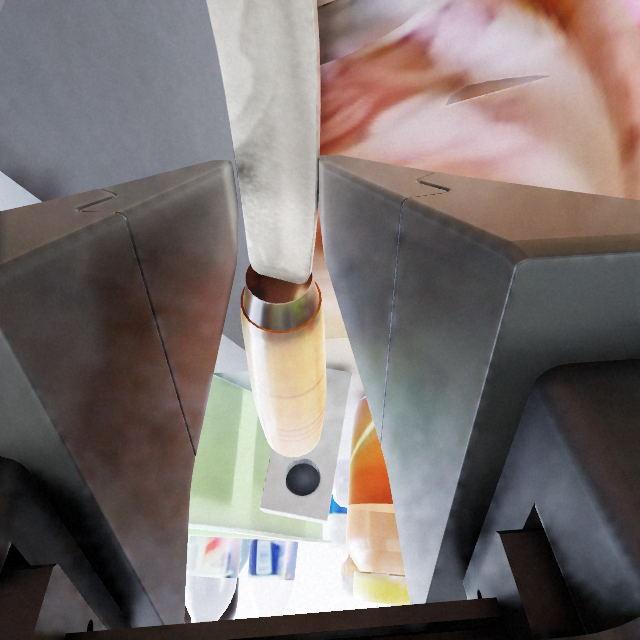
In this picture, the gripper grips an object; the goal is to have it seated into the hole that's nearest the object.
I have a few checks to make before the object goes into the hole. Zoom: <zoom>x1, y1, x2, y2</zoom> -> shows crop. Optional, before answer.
<zoom>150, 270, 450, 570</zoom>
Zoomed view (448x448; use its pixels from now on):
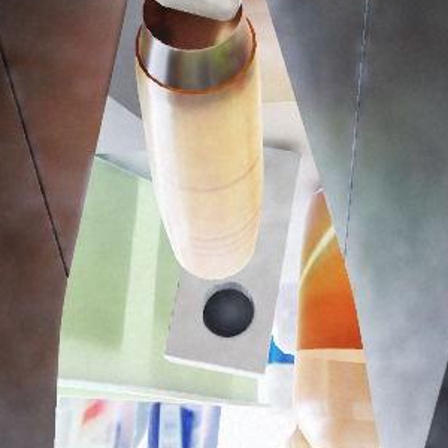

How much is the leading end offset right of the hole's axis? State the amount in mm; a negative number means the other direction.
0.4

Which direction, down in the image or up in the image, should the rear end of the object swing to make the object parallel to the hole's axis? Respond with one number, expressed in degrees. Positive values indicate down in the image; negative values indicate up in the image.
10

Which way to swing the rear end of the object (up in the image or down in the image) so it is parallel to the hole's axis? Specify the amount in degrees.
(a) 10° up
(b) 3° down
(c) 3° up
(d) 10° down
d

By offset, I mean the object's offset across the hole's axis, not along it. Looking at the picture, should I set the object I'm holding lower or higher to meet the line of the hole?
higher

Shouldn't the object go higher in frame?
Yes
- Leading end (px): (214, 239)
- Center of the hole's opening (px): (227, 309)
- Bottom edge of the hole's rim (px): (227, 337)
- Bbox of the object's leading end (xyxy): [172, 200, 256, 280]
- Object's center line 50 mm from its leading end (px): (205, 143)
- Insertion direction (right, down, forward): [-0.01, 0.39, 0.92]
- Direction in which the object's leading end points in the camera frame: [0.00, 0.55, 0.83]
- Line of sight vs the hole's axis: 7°

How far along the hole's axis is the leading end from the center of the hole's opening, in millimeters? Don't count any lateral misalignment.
Hard to tell when looking along the axis: about 162 to 200 mm. A side view would help.
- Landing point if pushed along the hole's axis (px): (228, 318)
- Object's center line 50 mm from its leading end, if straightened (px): (204, 185)
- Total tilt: 10°
